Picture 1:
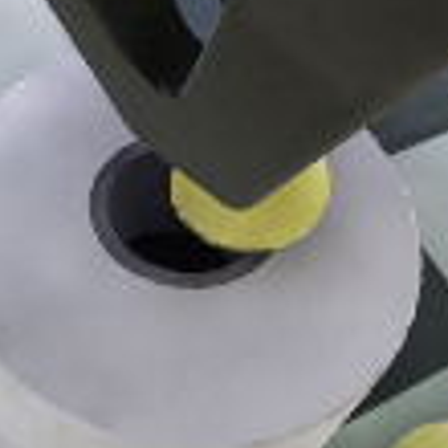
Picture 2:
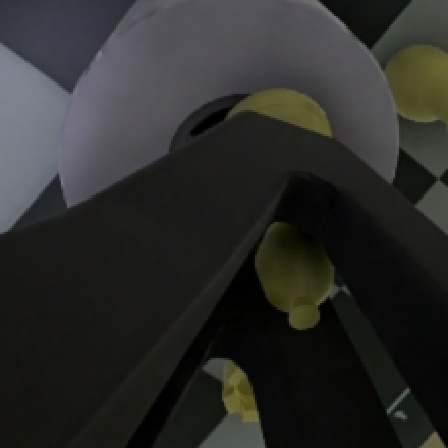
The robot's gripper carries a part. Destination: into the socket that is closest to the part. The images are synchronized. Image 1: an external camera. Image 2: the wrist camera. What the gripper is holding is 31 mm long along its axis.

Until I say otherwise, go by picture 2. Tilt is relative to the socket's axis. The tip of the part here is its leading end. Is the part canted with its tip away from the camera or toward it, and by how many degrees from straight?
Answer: Tip toward the camera, 5°

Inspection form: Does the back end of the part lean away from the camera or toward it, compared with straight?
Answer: The back end leans 5° away from the camera.

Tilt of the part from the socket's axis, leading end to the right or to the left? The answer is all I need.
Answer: Right

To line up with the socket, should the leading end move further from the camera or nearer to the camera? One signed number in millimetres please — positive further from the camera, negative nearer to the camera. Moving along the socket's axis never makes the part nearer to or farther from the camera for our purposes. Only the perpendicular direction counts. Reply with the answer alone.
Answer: 2.8

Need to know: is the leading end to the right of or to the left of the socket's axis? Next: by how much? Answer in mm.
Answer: Right, 5.9 mm

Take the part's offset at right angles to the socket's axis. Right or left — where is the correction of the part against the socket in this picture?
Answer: Left
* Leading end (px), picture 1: [248, 189]
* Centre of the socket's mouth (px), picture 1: [188, 204]
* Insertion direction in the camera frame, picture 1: [-0.13, 0.63, 0.76]
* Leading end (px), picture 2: [273, 137]
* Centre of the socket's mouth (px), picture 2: [237, 158]
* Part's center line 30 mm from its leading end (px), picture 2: [290, 303]
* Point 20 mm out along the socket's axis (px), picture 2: [246, 240]
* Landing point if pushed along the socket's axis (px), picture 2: [272, 132]
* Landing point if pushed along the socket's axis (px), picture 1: [245, 196]
